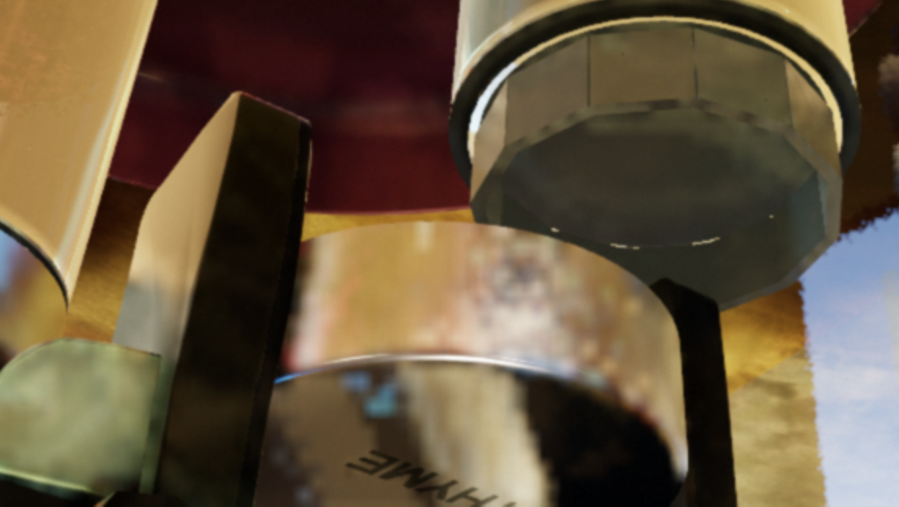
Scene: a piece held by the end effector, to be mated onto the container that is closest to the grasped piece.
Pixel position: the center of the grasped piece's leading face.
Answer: (445, 356)

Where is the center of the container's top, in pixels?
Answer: (657, 221)

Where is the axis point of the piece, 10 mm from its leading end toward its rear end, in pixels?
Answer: (440, 455)

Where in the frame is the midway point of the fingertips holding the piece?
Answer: (445, 236)

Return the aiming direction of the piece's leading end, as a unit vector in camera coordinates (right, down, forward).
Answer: [-0.03, -0.79, 0.62]

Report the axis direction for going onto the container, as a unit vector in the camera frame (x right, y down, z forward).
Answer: [0.00, -0.78, 0.63]

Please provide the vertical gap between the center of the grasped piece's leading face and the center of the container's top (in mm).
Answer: 15.7

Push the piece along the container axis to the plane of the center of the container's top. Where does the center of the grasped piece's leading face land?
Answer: (456, 219)

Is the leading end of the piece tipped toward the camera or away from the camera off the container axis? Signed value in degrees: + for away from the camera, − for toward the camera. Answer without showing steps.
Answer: -1

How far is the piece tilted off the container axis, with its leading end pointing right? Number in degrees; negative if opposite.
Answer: -1
